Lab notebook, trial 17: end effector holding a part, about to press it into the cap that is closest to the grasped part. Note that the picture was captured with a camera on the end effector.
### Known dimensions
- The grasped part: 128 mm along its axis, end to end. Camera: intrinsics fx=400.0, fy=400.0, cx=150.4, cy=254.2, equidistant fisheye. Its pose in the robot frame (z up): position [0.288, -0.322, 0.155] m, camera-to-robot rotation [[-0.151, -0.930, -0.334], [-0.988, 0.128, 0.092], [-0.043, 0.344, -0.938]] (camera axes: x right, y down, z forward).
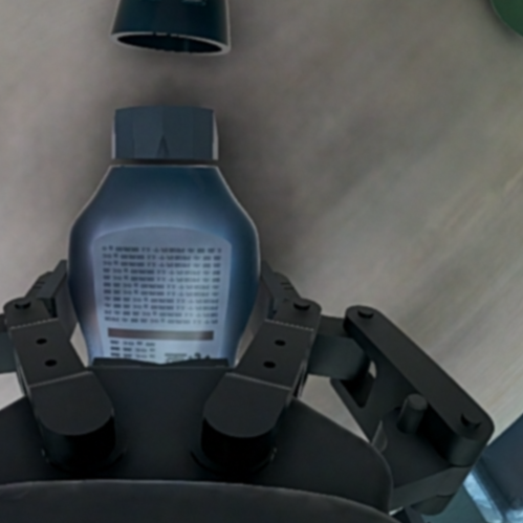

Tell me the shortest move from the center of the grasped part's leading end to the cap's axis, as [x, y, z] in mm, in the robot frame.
[0.2, 0.6, 0.2]
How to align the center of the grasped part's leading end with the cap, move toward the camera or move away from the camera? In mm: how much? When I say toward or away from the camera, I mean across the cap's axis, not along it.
Unclear from this view: somewhere between 7.0 mm toward and 3.0 mm away. I'd look again from closer, or from another side.
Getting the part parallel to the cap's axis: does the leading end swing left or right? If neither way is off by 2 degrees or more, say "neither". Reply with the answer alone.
right
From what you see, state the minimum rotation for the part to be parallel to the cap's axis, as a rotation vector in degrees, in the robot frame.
[-2, -7, -6]
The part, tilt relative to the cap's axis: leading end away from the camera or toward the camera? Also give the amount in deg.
7.7 degrees away
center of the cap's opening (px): (169, 44)
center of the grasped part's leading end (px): (164, 111)
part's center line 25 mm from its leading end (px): (164, 185)
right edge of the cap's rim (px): (221, 50)
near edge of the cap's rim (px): (170, 34)
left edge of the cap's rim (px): (116, 40)
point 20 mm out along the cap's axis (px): (163, 102)
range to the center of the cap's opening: 13.7 cm
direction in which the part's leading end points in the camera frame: [0.00, -0.97, -0.23]
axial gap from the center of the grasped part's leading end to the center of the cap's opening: 23.1 mm
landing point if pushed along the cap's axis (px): (171, 44)
